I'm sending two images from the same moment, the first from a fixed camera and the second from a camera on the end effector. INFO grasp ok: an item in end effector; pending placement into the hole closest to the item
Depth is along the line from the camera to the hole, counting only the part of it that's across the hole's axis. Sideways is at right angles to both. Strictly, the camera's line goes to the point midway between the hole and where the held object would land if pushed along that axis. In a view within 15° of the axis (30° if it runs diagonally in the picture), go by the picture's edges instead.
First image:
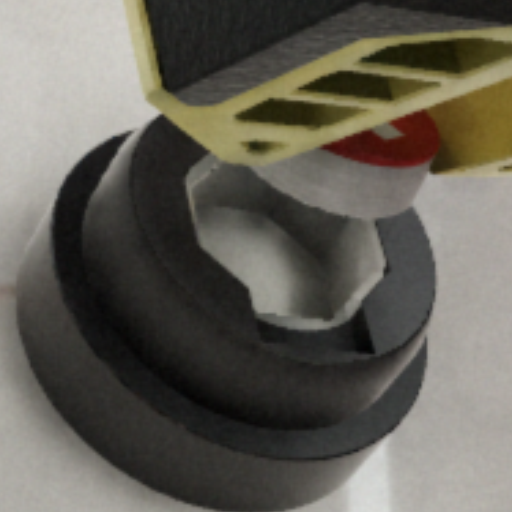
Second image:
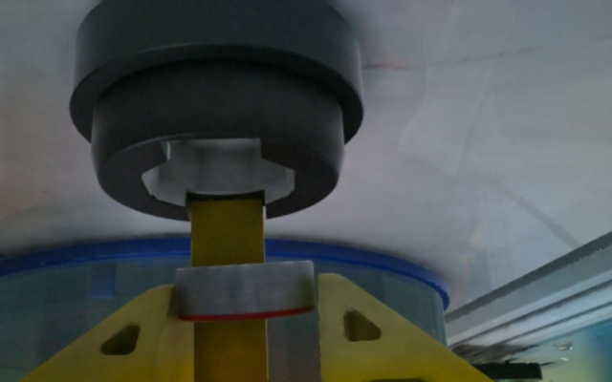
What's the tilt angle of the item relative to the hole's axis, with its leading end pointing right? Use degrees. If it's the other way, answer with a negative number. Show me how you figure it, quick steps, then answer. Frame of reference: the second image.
Leading end at (244,264)
10 mm back along its center line: (247,327)
If it were straight, that would be at (245,326)
The difference has a component of 2.9 px right
At about 6.37 px/mm, that's 2.9 / 6.37 = 0.5 mm
Its tail end leans asin(0.5 / 10) = 3° that way, so its leading end points left
=> -3
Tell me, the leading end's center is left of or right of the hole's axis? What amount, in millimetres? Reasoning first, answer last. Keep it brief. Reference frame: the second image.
Leading end at (244,264), hole at (219,181)
Gap along the axis ≈ 15.7 mm
Pushed straight in, it lands at (243,174)
Its miss has a component of 24.2 px right
Scale that way ≈ 5.9 px/mm
Offset = 24.2 / 5.9 = 4.1 mm
=> right, 4.1 mm
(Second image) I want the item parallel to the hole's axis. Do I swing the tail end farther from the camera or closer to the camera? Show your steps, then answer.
If it were straight, the item would be seen about 74° from end-on
It's seen about 90° from end-on
Its tail end leans 90 - 74 = 16° farther from the camera, so its leading end points closer to the camera
=> closer
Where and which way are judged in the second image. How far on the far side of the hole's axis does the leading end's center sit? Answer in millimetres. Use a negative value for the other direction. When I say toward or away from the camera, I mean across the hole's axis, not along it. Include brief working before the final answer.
The second image: leading end at (244,264), hole at (219,181)
The first image: leading end at (323,162), hole at (291,234)
Let g be the gap along the axis, d the offset away from the second image's camera, and s the offset to the right in the second image
s ≈ 4.1 mm
In the second image it looks 13.4 mm out along the axis: 0.92 g + 0.38 d - 0.01 s = 13.4
In the first image it looks -1.8 mm across the axis (right is positive): -0.56 d - 0.83 s = -1.8
Solving: g = 15.8 mm, d = -2.9 mm
=> -2.9
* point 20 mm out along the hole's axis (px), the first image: (369,127)
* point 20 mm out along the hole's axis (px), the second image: (219,295)
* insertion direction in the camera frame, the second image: [-0.04, -0.93, 0.37]
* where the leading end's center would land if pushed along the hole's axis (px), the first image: (263,246)
